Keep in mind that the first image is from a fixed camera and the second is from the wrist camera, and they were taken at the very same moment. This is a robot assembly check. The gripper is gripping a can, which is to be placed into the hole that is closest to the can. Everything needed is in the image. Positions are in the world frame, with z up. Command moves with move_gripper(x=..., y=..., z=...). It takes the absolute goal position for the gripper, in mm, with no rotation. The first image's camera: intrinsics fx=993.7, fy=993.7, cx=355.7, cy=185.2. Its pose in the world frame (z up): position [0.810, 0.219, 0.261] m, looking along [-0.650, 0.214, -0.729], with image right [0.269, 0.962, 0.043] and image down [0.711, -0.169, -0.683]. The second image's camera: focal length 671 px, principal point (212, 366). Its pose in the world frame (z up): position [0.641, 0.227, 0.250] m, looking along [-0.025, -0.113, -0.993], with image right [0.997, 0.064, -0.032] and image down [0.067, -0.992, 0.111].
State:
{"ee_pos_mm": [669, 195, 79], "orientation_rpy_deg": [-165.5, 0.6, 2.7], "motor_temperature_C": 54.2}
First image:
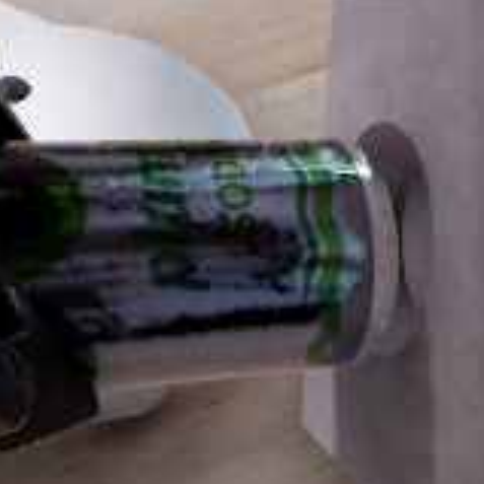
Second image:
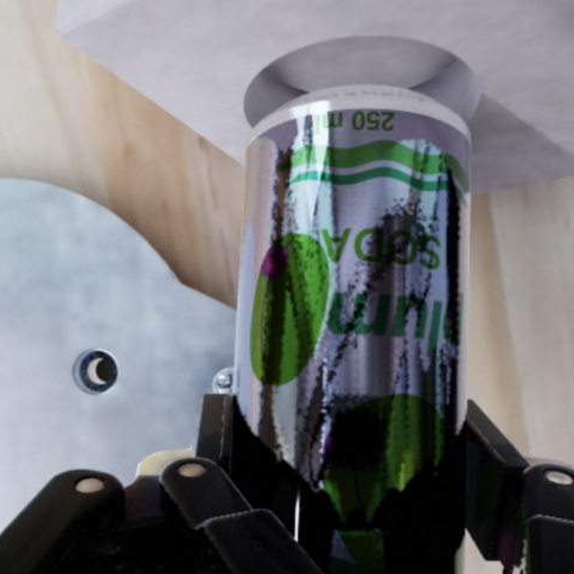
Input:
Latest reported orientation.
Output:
[-165.5, 0.6, 2.7]
